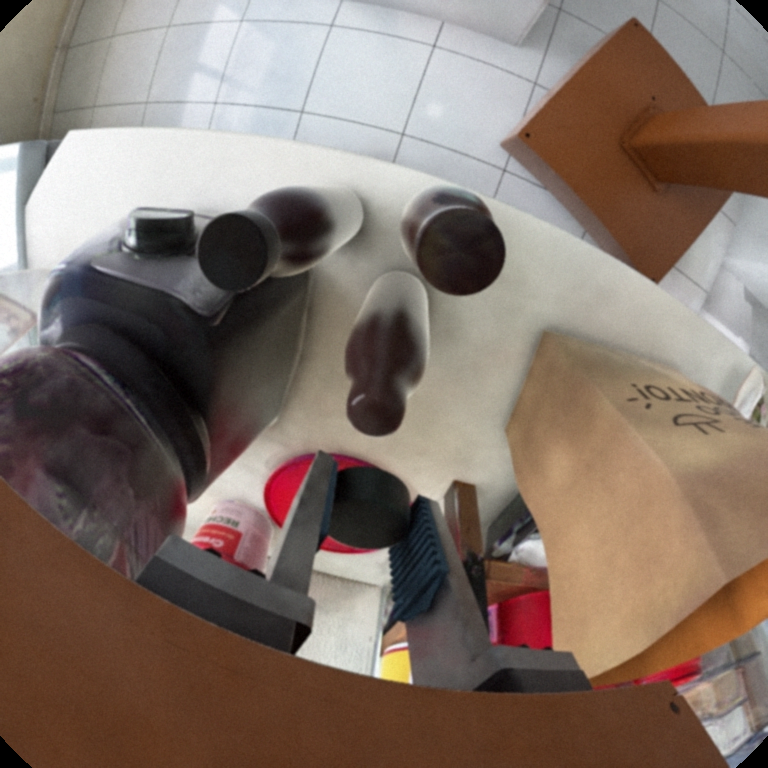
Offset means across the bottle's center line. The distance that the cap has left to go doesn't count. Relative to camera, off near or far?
Far
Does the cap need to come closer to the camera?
Yes.
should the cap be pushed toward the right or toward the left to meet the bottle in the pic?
toward the left
